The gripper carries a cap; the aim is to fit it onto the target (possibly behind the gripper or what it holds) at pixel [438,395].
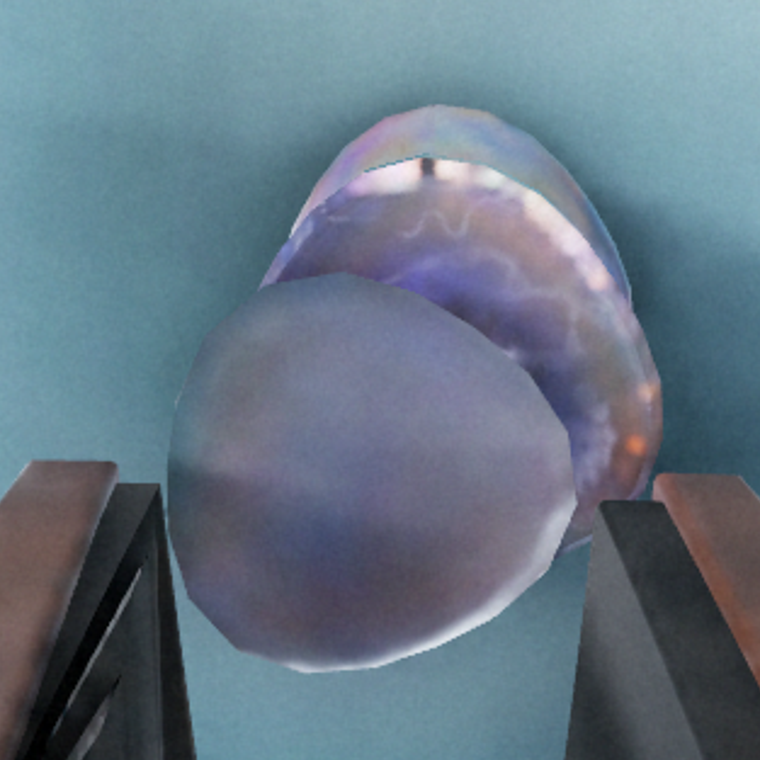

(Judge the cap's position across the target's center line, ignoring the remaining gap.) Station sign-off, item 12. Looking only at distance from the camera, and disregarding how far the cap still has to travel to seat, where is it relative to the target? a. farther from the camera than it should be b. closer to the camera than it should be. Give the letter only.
a
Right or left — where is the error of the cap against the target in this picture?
Left
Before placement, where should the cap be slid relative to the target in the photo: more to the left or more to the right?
It should be slid more to the right.
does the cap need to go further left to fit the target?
no
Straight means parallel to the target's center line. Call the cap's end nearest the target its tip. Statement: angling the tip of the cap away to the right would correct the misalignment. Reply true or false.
true
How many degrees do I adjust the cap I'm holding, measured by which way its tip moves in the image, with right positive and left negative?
5°
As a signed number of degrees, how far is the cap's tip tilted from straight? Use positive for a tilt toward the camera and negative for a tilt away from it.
-8°
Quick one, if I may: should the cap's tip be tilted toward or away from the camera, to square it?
Toward
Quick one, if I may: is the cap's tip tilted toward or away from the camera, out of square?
Away
